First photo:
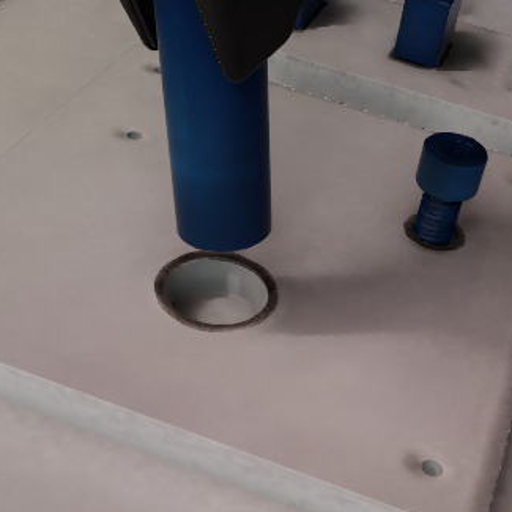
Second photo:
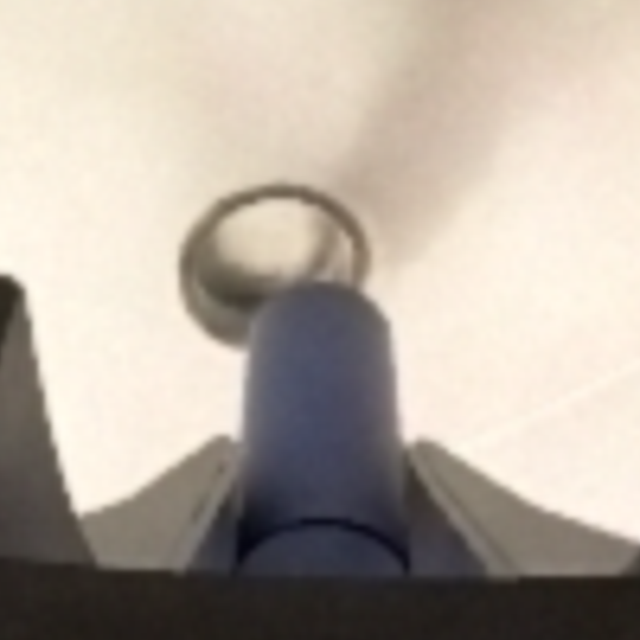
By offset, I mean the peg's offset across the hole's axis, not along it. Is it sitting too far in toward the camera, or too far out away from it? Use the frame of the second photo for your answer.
Too far out away from it
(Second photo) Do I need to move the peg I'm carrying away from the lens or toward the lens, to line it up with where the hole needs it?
I need to move it toward the lens.
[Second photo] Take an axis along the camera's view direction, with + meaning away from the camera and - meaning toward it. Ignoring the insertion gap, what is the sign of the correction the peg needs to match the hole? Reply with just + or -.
-
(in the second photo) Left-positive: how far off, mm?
-1.5 mm
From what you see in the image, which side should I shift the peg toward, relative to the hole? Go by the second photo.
The left
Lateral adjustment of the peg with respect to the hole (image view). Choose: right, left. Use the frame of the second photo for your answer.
Left
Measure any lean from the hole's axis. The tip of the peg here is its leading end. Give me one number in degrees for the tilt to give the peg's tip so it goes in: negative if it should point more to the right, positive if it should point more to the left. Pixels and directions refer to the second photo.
+10°
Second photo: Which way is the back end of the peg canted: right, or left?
It's canted left.
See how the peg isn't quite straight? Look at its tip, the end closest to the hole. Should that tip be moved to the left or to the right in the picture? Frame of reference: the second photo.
Left
